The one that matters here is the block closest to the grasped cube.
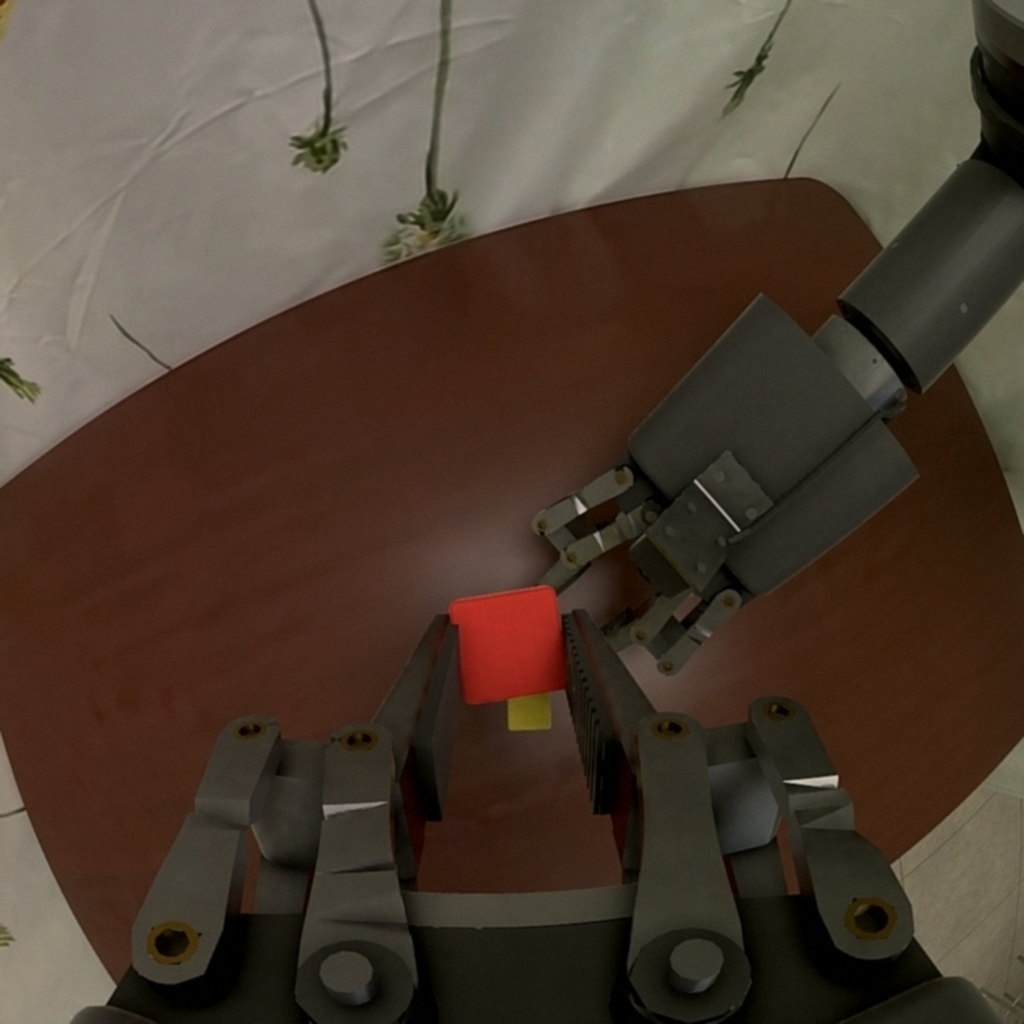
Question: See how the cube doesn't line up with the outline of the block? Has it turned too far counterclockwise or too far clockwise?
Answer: counterclockwise
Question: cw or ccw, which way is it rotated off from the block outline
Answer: ccw
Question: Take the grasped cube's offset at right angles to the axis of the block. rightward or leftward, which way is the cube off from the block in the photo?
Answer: leftward
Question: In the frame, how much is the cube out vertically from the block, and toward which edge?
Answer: 14.9 mm, toward the top edge
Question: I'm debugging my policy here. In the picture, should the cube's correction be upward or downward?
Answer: Downward
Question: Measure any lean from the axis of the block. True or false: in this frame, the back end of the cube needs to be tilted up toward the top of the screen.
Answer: True
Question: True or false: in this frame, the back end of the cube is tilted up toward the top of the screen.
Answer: False
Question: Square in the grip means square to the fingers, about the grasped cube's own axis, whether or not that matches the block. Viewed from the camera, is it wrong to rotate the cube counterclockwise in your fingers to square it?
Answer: Yes
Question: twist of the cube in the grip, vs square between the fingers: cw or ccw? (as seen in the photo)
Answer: ccw
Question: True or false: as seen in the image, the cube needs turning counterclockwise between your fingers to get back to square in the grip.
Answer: False
